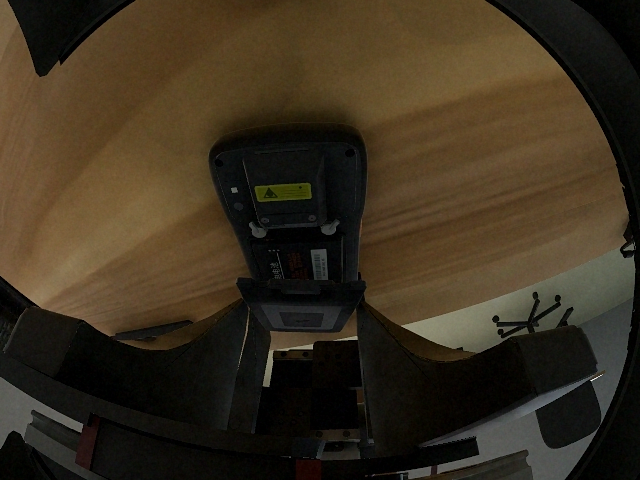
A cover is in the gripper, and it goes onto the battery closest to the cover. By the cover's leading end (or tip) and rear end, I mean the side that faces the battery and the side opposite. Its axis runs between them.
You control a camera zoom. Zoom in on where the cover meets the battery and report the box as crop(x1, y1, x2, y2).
crop(200, 190, 380, 370)
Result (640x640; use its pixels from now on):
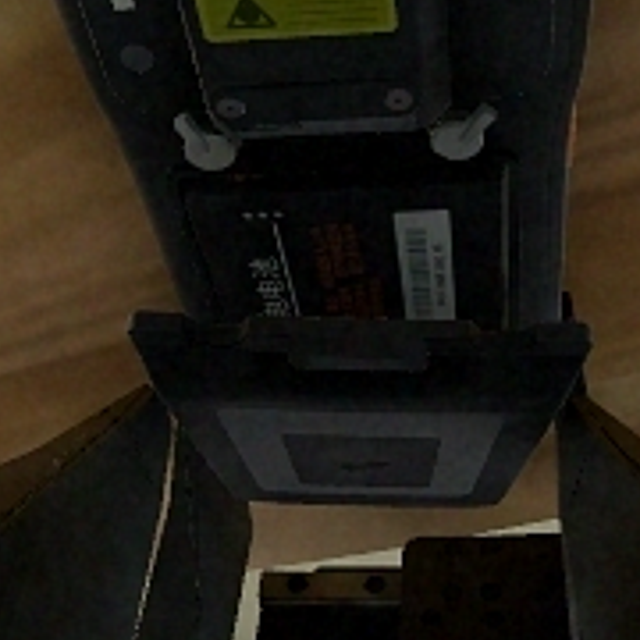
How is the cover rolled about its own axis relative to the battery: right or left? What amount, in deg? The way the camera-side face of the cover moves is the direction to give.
right, 6°
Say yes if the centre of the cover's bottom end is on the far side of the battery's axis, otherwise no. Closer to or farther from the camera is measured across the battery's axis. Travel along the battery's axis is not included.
no
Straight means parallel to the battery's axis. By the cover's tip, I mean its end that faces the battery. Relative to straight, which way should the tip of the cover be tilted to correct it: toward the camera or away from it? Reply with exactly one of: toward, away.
away
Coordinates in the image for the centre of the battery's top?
x=363, y=328
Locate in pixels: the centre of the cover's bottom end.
x=364, y=412
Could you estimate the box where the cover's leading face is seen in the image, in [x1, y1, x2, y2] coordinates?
[121, 307, 599, 471]
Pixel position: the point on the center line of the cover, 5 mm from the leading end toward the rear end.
x=363, y=442
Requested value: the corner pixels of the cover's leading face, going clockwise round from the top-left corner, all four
x=121, y=307, x=599, y=320, x=512, y=471, x=223, y=463
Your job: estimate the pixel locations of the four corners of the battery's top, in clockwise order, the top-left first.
x=176, y=195, x=505, y=183, x=504, y=423, x=264, y=428
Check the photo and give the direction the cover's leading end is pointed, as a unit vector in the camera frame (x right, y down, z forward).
[0.01, -0.88, 0.48]
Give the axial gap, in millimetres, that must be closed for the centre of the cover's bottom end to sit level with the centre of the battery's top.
18 mm
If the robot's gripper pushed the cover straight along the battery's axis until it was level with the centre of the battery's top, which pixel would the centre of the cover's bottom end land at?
x=368, y=321
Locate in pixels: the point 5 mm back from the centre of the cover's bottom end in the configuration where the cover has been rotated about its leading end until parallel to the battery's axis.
x=363, y=439
